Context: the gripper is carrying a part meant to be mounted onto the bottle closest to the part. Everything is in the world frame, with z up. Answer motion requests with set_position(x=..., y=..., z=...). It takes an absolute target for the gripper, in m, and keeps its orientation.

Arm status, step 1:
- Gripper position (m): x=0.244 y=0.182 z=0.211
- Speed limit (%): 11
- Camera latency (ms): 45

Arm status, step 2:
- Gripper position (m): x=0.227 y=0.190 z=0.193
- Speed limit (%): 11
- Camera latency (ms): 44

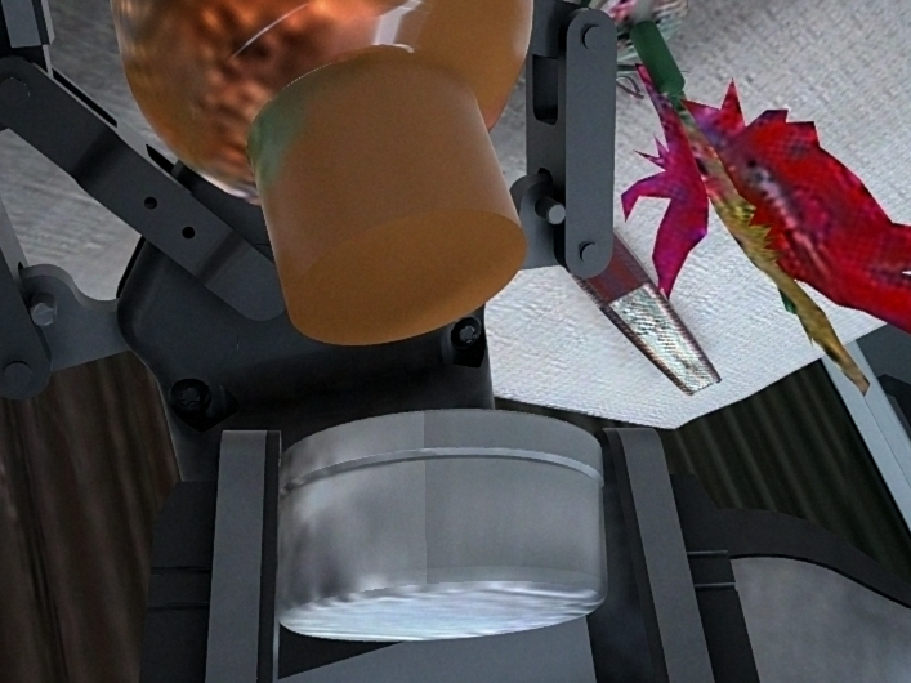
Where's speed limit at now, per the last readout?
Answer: 11%

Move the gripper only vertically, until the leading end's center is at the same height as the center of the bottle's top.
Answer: set_position(x=0.227, y=0.190, z=0.167)

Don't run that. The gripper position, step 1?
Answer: x=0.244 y=0.182 z=0.211

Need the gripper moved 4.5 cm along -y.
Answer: set_position(x=0.227, y=0.145, z=0.193)
